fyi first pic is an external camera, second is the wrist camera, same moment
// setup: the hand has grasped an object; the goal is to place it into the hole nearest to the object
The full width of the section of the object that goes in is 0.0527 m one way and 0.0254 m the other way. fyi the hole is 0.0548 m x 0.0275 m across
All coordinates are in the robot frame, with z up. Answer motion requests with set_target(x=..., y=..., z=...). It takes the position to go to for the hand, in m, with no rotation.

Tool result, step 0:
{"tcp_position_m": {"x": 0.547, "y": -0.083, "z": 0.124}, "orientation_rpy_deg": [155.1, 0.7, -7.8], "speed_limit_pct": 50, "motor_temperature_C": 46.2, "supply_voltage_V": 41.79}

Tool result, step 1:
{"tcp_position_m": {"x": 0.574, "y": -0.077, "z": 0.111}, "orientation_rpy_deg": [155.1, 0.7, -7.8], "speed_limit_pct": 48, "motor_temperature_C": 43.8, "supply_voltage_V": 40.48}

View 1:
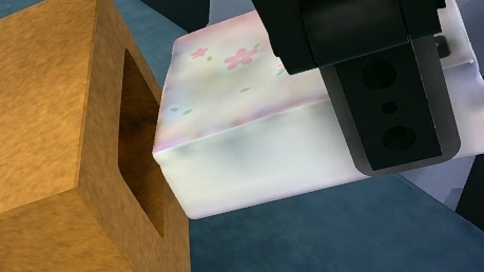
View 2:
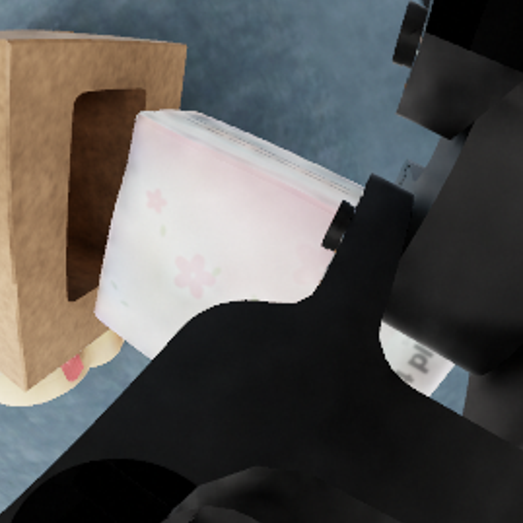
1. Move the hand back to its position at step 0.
set_target(x=0.547, y=-0.083, z=0.124)
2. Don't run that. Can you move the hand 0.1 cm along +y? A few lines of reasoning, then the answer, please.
Now at {"x": 0.574, "y": -0.077, "z": 0.111}
Move by {"x": 0.000, "y": 0.001, "z": 0.000}
x: 0.574 + 0.000 = 0.574
y: -0.077 + 0.001 = -0.076
z: 0.111 + 0.000 = 0.111
Final answer: set_target(x=0.574, y=-0.076, z=0.111)
